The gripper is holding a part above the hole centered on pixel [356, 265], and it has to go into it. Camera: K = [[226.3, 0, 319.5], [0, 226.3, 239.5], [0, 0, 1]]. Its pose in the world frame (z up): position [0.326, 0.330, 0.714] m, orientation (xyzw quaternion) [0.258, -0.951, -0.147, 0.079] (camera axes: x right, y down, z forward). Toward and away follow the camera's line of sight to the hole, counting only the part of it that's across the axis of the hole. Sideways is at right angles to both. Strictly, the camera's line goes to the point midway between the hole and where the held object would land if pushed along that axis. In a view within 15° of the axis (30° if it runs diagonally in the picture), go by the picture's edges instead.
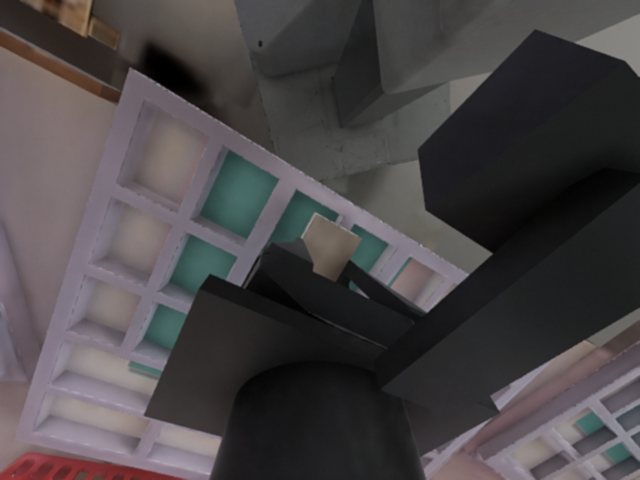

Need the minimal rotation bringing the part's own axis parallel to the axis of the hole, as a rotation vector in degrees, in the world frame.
[-6, 1, 0]
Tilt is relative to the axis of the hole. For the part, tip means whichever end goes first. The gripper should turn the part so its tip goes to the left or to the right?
So the tip goes to the right.
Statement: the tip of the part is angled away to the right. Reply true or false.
false
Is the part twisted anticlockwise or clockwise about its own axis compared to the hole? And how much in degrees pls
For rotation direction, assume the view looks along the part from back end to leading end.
anticlockwise, 1 degree
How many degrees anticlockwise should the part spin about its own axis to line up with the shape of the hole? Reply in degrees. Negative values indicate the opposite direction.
-1
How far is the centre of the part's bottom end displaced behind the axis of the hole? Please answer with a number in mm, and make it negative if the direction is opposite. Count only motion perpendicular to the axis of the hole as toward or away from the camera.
-22.0
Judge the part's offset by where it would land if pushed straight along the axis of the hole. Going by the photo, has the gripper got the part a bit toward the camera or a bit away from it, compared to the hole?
A bit toward the camera, 22.0 mm.
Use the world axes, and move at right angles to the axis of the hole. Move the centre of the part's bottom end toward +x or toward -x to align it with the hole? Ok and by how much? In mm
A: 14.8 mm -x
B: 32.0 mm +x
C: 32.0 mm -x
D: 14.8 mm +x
C
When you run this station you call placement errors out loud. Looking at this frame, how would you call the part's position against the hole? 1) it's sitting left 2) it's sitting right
1
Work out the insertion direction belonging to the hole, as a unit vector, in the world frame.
[0.00, 0.00, -1.00]
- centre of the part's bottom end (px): (319, 254)
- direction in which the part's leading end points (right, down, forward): [-0.14, -0.24, 0.96]
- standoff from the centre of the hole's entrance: 5.5 mm
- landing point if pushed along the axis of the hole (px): (318, 252)
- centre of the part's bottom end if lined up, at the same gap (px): (357, 268)
